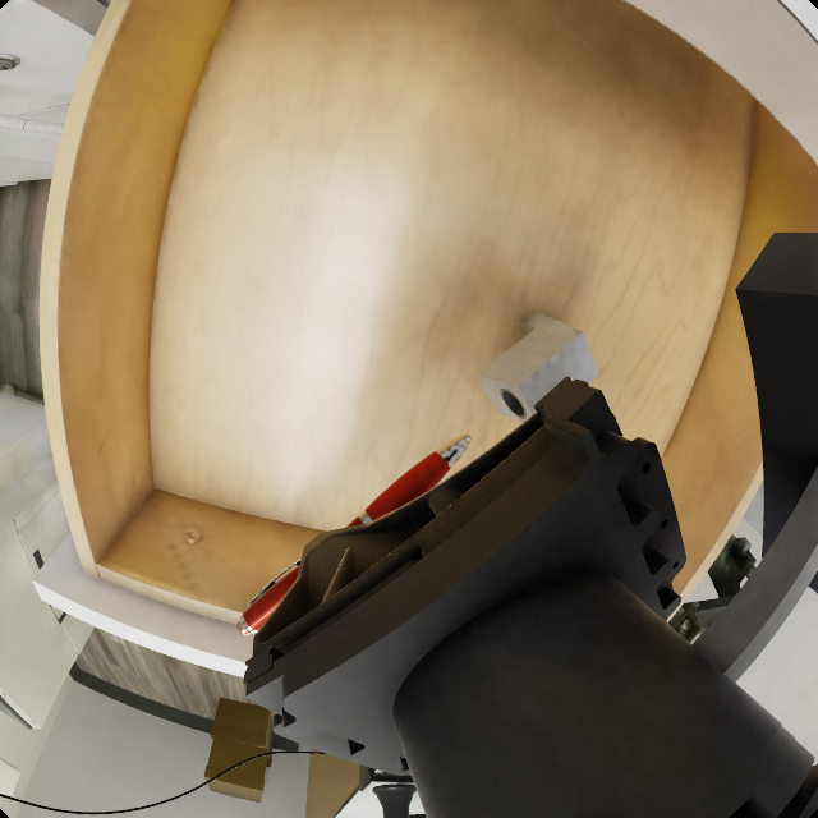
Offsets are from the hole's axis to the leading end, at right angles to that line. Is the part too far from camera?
Yes
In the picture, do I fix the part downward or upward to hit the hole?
Fix it downward in the picture.
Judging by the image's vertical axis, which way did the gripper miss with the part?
Up
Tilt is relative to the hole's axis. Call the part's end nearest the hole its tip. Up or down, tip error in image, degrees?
Up 3°
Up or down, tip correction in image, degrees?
Down 3°
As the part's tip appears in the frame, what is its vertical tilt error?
Tip tilted up
